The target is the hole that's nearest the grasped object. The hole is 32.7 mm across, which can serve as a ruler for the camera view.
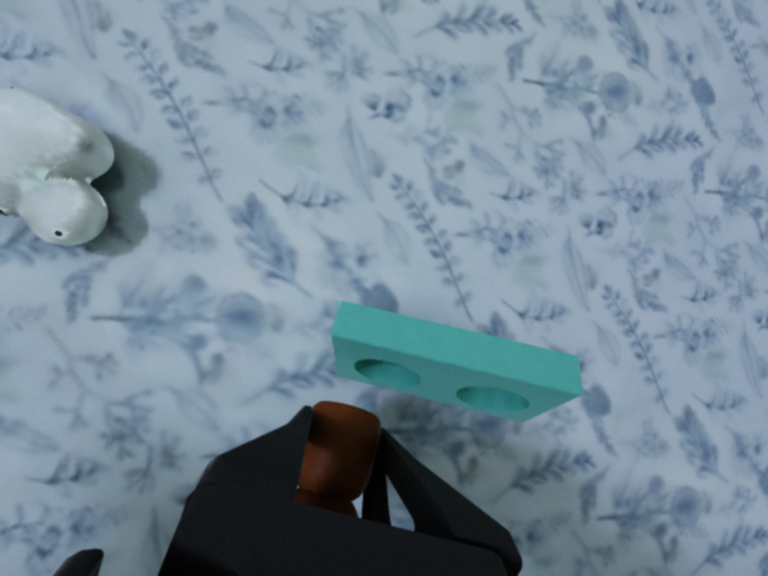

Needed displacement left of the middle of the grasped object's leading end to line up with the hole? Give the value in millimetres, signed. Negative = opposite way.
-13.0
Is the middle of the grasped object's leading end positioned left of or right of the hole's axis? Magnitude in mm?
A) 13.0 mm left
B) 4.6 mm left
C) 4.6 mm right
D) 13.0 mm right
A
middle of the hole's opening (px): (387, 373)
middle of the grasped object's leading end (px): (348, 411)
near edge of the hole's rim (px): (391, 362)
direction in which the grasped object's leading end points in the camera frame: [0.22, -0.82, 0.53]
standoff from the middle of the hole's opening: 21.2 mm
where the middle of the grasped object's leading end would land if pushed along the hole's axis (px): (360, 366)
